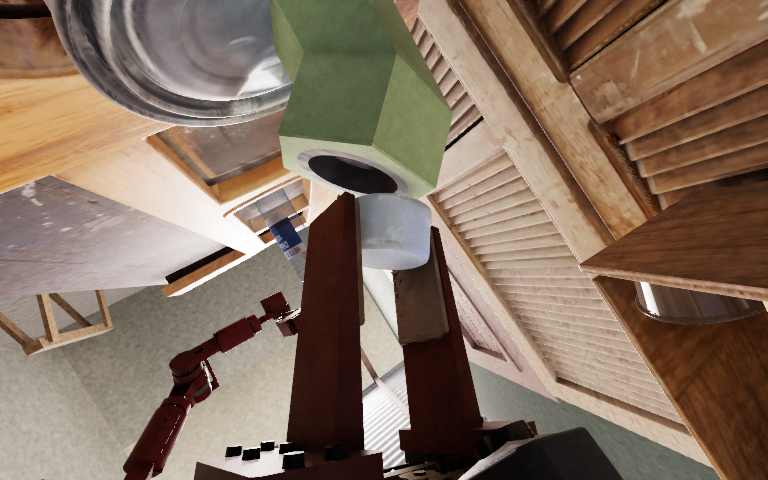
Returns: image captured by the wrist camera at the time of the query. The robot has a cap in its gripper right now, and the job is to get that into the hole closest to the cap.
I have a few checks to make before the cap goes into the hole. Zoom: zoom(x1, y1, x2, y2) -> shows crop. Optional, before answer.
zoom(290, 70, 560, 340)
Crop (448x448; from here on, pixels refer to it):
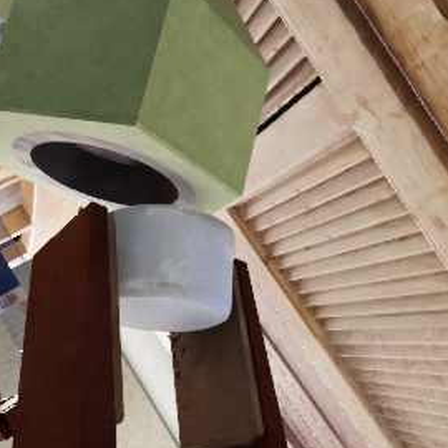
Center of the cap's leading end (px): (162, 238)
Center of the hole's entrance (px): (105, 178)
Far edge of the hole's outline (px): (103, 200)
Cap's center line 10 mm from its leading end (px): (160, 281)
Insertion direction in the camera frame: [0.24, -0.96, 0.16]
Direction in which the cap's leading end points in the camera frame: [0.06, -0.94, 0.33]
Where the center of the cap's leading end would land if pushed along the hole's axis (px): (172, 198)
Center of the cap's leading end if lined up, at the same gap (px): (93, 218)

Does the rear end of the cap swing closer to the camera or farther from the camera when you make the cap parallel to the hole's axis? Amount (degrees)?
11° farther

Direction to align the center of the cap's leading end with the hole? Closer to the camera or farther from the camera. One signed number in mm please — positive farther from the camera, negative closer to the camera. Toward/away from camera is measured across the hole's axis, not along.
-1.0
